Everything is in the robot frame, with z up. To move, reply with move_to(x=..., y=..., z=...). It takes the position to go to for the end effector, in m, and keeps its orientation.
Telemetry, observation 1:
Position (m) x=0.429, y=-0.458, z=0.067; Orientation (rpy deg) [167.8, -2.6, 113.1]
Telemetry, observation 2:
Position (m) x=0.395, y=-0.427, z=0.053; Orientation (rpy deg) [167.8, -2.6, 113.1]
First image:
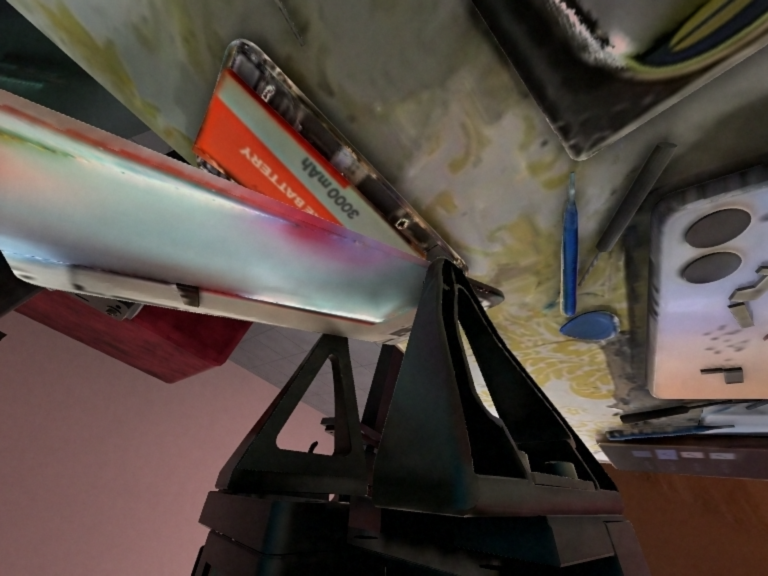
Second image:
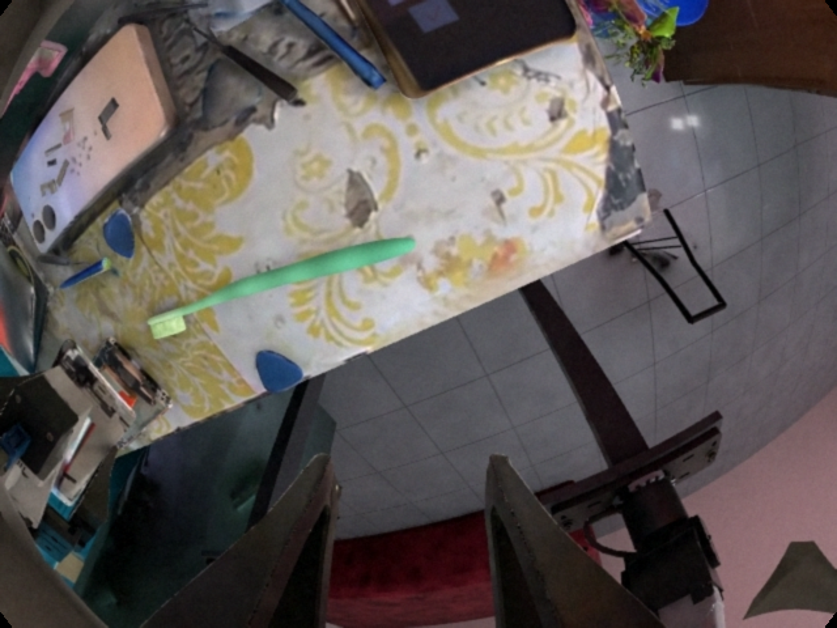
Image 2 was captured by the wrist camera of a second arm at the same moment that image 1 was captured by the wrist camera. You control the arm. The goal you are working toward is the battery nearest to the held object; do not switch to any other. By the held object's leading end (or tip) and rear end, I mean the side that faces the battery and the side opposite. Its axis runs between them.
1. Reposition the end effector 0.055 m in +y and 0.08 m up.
move_to(x=0.395, y=-0.372, z=0.133)
